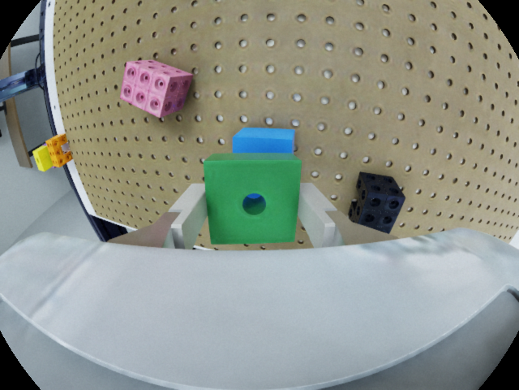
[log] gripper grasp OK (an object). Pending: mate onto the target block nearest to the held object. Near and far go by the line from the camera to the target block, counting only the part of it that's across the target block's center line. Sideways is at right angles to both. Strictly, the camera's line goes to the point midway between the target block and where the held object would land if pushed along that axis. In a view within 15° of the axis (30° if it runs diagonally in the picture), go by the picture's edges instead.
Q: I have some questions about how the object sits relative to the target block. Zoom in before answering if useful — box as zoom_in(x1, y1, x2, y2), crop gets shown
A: zoom_in(180, 120, 320, 260)
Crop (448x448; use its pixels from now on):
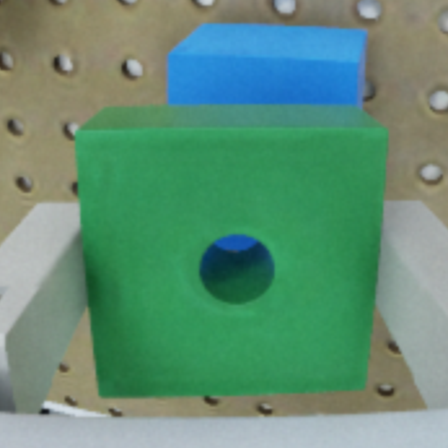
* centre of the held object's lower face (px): (230, 225)
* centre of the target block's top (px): (253, 163)
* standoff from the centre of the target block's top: 25 mm
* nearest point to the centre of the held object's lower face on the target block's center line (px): (230, 209)
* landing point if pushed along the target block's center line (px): (253, 177)
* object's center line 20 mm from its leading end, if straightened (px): (208, 272)

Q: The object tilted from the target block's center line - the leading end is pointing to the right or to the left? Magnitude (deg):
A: 8° left

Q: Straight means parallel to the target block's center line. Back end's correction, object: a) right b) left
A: b

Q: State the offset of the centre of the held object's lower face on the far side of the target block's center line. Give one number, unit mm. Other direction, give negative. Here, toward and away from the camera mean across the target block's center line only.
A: 4

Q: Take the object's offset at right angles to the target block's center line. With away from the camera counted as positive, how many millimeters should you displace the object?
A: -4 mm

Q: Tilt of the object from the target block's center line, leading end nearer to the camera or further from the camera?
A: further
